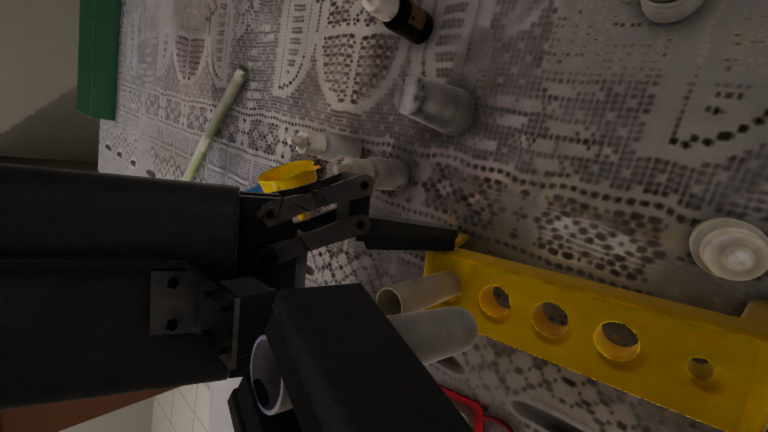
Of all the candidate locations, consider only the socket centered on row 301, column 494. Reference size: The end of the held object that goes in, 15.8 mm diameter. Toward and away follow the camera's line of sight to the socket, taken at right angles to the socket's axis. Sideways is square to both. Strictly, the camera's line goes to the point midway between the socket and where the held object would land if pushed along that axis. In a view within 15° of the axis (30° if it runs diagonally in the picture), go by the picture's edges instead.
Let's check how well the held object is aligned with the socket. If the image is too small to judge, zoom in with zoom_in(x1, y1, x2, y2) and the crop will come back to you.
zoom_in(400, 162, 670, 432)
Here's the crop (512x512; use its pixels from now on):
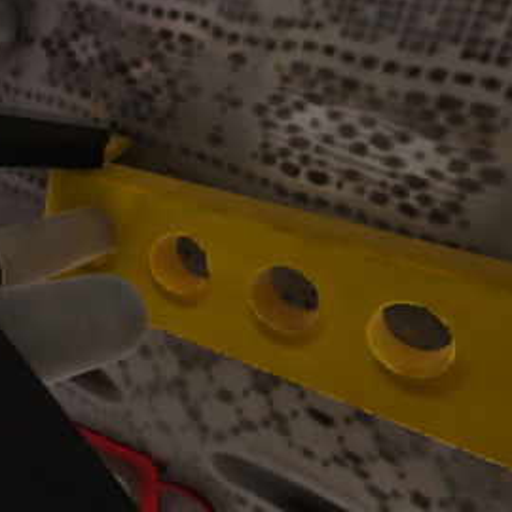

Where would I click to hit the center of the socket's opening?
(178, 263)

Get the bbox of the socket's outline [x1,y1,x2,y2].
[151, 234, 207, 292]

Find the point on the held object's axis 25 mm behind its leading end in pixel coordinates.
(35, 333)

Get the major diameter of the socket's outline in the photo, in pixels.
62 px

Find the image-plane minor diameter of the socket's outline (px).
52 px

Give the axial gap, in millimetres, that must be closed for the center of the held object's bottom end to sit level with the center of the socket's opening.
60.6 mm

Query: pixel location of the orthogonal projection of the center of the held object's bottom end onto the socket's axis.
(61, 325)

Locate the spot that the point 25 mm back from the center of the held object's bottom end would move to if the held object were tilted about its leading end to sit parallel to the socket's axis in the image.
(52, 353)

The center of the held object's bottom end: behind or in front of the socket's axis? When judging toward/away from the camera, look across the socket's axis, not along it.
In front

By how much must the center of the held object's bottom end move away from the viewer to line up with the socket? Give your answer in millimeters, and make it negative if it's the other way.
+14.7
